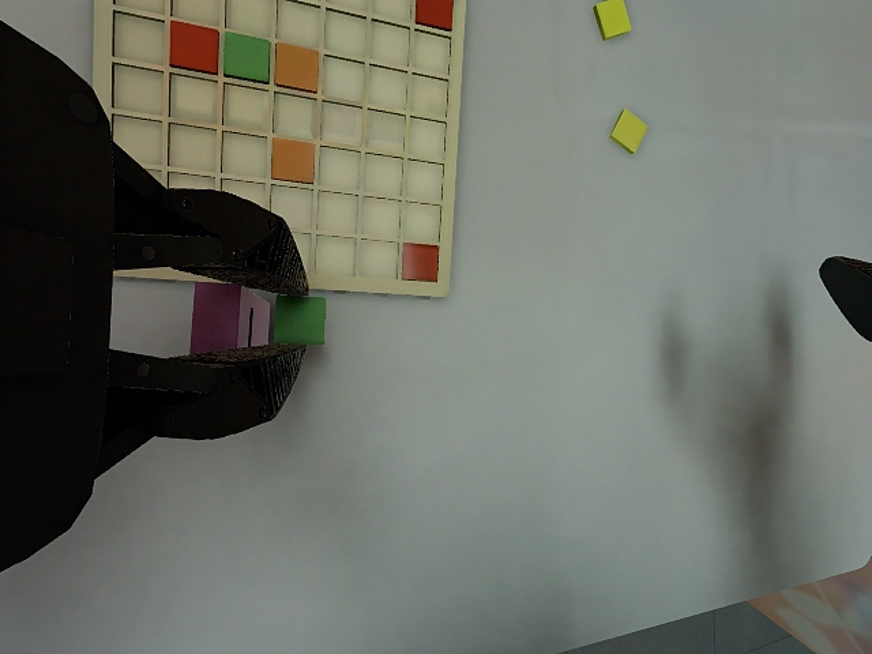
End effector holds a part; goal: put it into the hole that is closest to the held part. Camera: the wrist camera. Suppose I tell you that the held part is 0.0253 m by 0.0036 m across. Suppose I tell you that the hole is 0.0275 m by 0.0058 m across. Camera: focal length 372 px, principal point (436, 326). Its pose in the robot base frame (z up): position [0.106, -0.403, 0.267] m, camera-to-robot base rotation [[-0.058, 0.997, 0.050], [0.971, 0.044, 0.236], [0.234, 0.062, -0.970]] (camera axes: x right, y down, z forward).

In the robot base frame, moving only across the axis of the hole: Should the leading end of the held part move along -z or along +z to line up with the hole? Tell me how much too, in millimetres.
Can't tell exactly from this view: somewhere between 9.0 mm -z and 3.0 mm +z. A closer look or another angle would help.
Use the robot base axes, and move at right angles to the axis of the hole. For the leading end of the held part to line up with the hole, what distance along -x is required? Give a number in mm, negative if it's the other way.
-10.0
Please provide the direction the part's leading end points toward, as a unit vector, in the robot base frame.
[0.00, -1.00, -0.08]
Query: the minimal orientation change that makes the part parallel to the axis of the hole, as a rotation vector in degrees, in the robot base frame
[-5, 0, 0]
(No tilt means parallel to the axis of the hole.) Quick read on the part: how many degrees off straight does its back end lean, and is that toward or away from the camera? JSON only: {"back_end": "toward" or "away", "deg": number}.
{"back_end": "toward", "deg": 5}
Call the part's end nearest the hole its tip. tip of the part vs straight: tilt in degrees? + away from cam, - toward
+5°
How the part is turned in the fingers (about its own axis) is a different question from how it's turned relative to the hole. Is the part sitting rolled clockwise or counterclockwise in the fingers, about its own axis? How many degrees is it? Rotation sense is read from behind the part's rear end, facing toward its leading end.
1 deg counterclockwise
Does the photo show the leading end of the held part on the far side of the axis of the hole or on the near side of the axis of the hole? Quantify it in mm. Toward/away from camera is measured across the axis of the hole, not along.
Unclear from this view: somewhere between 11.0 mm to the near side and 2.0 mm to the far side. I'd look again from closer, or from another side.
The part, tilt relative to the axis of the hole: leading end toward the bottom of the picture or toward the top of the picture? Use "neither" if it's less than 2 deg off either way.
neither
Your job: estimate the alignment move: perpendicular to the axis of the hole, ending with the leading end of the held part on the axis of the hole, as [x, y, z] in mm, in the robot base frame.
[10.0, 0.0, -4.4]
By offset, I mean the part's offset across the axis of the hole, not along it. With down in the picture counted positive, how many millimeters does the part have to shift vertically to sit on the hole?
9.6 mm
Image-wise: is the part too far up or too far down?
Too far up
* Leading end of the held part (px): (275, 318)
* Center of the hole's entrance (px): (250, 335)
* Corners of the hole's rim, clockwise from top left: (250, 309), (253, 310), (249, 361), (247, 361)
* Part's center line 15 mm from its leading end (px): (305, 320)
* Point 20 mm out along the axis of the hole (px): (289, 337)
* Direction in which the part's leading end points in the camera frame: [-0.99, -0.05, -0.16]
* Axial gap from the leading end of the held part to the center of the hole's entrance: 13.3 mm
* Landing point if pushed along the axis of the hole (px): (248, 317)
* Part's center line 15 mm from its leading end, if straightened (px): (305, 320)
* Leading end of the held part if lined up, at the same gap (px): (276, 336)
